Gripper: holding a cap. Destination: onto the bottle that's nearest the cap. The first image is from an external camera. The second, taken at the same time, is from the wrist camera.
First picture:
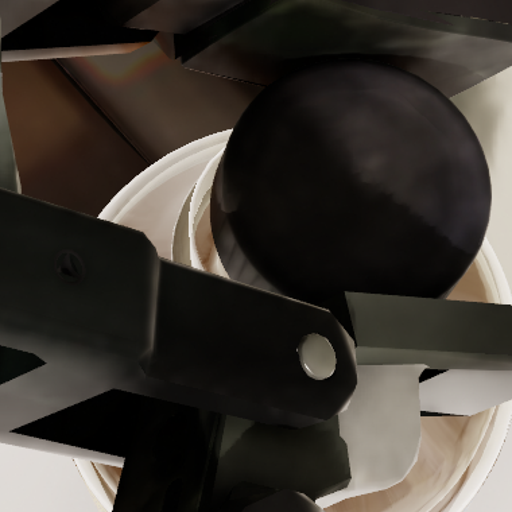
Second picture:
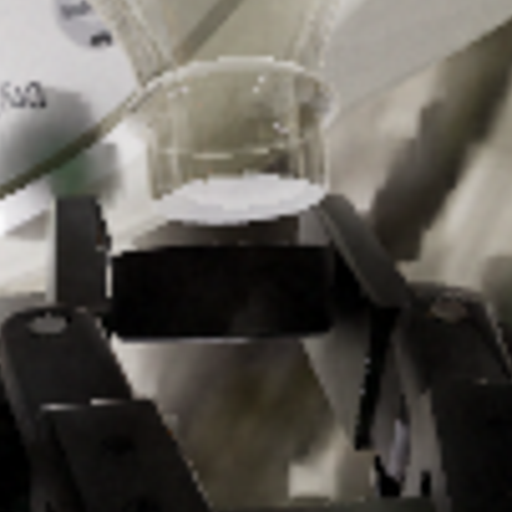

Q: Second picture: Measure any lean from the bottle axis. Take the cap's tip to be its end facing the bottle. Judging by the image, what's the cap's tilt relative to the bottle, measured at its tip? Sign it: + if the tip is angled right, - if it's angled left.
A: 2.6°
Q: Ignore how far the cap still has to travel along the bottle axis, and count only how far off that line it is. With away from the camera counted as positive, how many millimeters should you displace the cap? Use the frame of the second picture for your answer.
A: -4.6 mm
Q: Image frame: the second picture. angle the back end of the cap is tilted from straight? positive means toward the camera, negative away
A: -7.0°
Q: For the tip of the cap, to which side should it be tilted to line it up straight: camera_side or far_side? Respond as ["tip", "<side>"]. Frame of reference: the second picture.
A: ["tip", "far_side"]
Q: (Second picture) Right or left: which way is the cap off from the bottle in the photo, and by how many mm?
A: Left, 3.1 mm
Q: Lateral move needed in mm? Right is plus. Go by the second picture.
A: 3.1 mm
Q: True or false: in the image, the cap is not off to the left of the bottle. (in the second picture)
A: False
